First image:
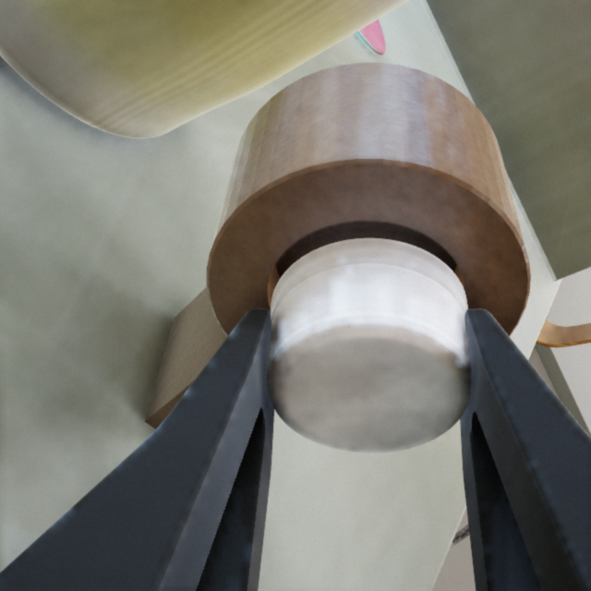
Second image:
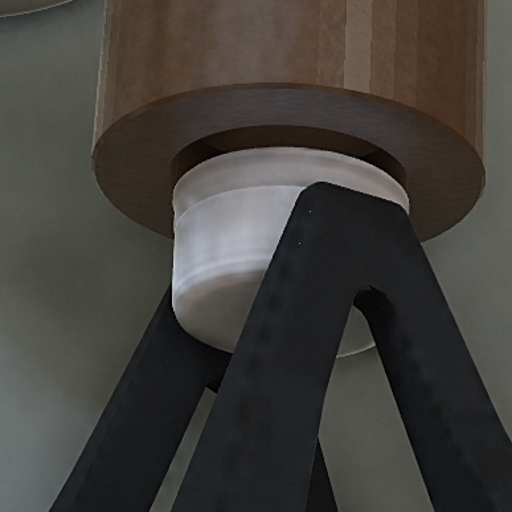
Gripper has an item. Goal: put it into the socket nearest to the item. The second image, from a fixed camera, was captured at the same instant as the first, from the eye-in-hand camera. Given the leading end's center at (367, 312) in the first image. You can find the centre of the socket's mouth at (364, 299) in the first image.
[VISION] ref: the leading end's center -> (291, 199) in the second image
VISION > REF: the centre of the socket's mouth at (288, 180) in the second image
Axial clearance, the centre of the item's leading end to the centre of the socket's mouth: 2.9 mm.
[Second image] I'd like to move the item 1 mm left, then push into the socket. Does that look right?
Yes. It's already straight, so go ahead.
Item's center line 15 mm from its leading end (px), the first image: (368, 384)
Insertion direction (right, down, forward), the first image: [0.08, -0.68, 0.73]
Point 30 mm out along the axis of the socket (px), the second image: (278, 390)
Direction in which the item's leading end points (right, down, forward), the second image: [0.03, -0.89, 0.45]
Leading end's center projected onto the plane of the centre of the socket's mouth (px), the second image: (292, 179)
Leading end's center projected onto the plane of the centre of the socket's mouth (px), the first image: (367, 300)
